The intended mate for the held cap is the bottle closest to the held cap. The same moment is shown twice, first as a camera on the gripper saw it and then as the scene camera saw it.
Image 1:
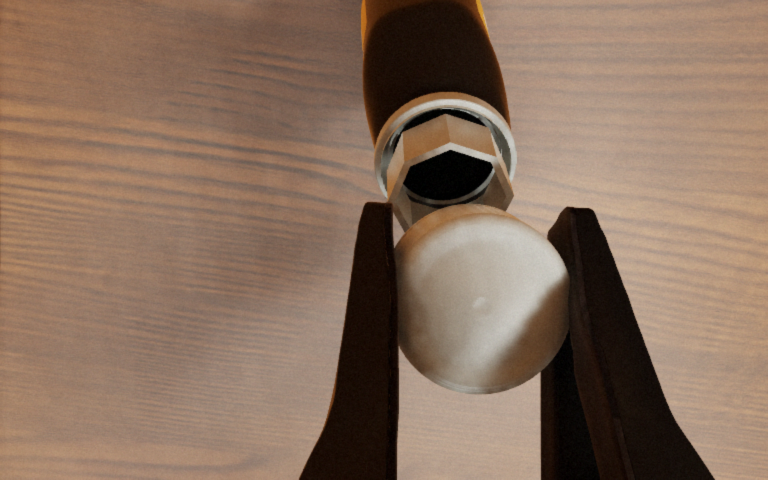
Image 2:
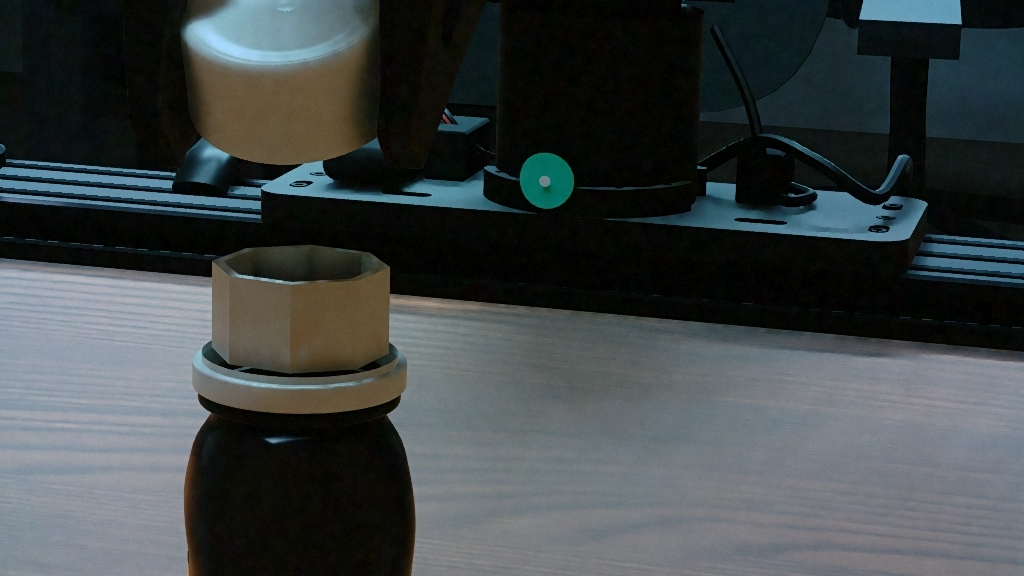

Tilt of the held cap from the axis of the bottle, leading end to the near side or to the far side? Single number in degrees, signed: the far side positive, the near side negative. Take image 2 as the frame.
27
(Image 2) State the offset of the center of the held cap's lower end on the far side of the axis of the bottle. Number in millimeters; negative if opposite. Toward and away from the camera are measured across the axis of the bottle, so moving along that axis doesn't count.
5.0
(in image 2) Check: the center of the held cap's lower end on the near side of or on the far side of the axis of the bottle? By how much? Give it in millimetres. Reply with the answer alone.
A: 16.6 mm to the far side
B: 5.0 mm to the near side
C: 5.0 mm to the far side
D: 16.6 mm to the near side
C
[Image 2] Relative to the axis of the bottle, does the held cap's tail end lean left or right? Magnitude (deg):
Left, 6°
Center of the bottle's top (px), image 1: (450, 198)
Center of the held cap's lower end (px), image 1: (468, 288)
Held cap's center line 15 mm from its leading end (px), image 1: (481, 305)
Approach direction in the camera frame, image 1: [-0.01, -0.57, 0.82]
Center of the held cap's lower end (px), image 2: (297, 98)
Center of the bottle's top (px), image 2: (301, 263)
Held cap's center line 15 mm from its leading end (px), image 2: (286, 8)
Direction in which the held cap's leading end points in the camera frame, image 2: [0.04, 0.75, 0.66]
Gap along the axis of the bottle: 22.2 mm
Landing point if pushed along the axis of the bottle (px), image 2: (295, 255)
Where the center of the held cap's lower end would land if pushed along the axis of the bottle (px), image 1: (457, 219)
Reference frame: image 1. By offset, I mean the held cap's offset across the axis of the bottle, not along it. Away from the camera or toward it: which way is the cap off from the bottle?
away
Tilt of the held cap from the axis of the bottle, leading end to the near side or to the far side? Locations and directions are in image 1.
Far side
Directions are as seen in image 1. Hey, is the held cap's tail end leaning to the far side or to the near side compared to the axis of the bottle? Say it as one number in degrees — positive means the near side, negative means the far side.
27
